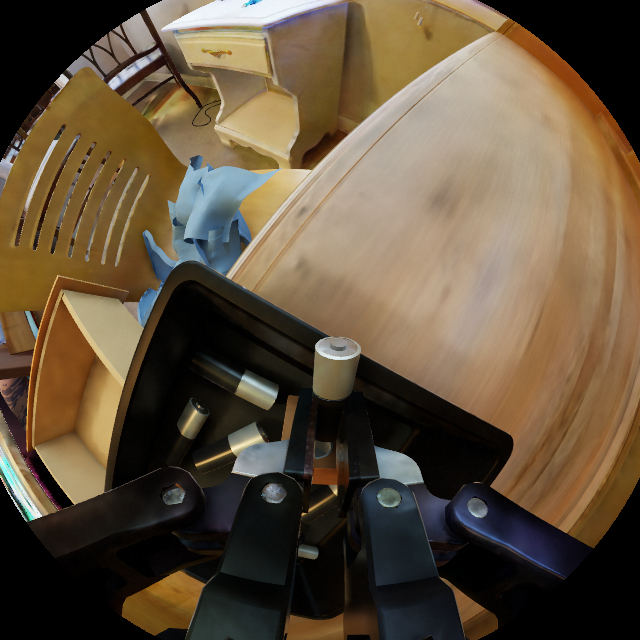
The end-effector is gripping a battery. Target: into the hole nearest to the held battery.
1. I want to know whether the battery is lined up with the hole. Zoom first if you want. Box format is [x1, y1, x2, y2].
[250, 340, 410, 500]
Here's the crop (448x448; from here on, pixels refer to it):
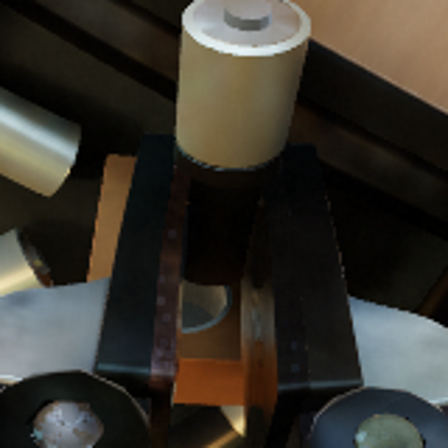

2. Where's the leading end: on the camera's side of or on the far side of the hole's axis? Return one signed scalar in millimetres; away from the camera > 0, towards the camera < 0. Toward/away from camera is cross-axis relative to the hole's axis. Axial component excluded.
1.8

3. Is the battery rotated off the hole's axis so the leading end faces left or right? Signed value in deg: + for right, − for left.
1

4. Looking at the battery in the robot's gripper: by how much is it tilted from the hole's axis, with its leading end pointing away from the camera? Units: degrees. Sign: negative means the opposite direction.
1
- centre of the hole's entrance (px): (176, 295)
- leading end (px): (212, 260)
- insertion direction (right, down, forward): [-0.07, 0.84, 0.54]
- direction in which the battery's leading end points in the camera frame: [-0.06, 0.84, 0.55]
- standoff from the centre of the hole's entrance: 8.5 mm
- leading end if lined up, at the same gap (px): (180, 266)
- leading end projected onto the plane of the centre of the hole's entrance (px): (207, 289)
